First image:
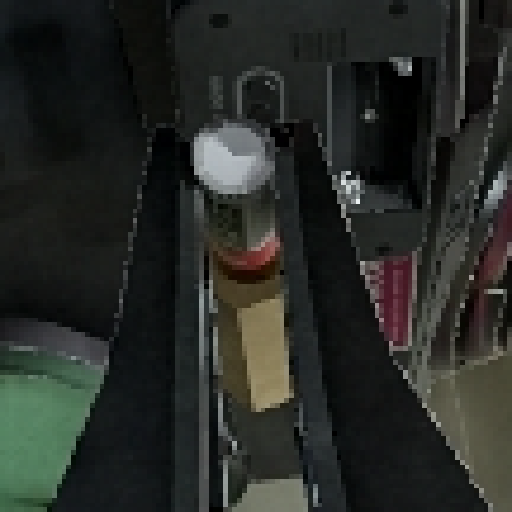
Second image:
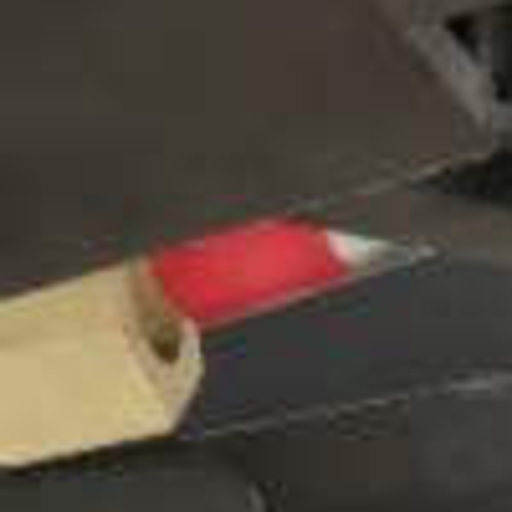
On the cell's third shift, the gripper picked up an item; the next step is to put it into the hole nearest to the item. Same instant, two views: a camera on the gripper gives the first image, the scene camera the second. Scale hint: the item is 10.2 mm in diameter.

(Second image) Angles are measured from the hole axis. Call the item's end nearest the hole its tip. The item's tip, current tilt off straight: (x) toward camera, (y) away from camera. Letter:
y
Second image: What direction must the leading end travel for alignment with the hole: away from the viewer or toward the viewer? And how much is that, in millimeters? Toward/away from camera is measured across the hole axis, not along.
0.6 mm toward
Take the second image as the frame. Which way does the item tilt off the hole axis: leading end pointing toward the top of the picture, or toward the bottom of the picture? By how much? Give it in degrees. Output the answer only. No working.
7 degrees down
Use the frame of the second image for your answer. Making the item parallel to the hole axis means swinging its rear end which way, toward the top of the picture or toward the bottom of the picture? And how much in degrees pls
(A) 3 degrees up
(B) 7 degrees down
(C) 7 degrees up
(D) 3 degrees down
B
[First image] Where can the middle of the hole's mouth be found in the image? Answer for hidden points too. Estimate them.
[250, 245]
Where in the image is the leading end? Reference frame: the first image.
[246, 241]
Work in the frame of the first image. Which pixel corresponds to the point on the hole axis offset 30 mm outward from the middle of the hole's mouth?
[238, 145]
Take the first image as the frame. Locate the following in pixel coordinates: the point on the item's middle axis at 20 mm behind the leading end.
[241, 208]
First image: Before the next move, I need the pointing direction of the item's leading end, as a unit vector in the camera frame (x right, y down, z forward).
[-0.04, 0.24, 0.97]
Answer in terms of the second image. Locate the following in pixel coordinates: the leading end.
[165, 270]
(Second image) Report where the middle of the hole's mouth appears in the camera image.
[152, 276]
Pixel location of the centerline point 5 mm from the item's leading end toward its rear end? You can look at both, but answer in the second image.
[231, 248]
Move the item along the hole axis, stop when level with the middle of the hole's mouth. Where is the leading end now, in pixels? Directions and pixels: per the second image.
[153, 272]
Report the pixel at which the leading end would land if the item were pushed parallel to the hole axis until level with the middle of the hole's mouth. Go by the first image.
[246, 243]
